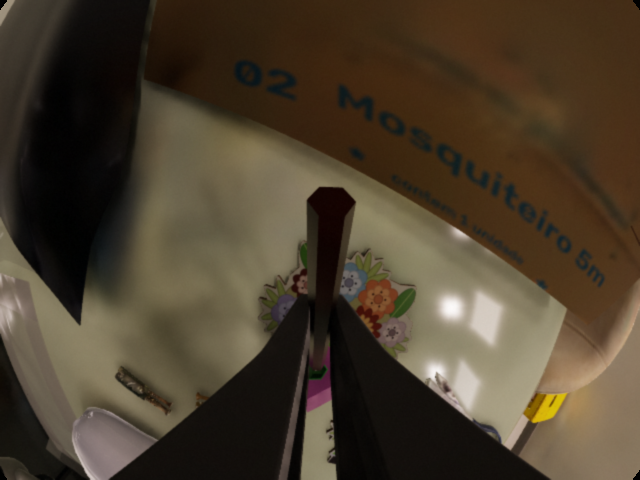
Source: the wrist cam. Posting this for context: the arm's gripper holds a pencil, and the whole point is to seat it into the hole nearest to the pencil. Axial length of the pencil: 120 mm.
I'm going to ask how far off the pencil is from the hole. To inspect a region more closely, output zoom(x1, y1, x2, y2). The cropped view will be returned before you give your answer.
zoom(250, 340, 350, 440)
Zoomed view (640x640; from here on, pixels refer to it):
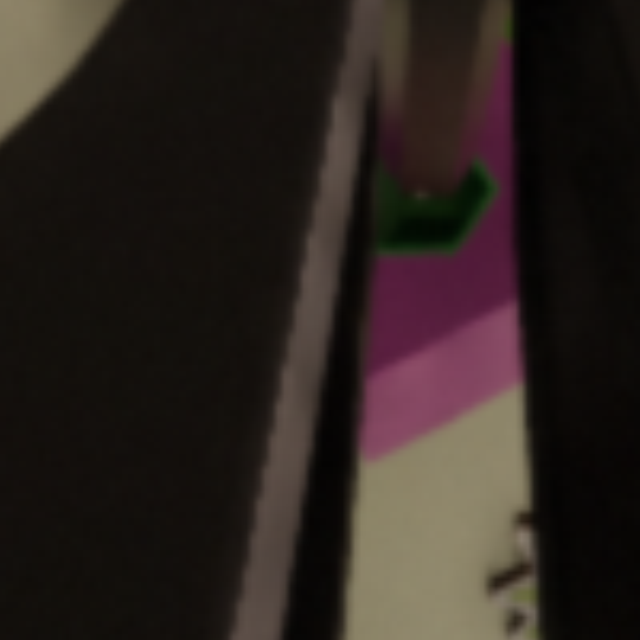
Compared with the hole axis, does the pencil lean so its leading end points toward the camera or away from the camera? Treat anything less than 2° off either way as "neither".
Away
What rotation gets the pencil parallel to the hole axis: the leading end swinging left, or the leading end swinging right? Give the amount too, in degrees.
3° right
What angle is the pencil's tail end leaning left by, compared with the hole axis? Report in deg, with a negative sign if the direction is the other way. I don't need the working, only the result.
-3
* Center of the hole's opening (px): (419, 191)
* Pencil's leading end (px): (423, 191)
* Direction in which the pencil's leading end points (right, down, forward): [-0.03, 0.63, 0.78]
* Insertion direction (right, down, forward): [0.04, 0.73, 0.68]
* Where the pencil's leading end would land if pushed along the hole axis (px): (424, 195)
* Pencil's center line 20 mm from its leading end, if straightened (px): (408, 102)
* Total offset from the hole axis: 1 mm
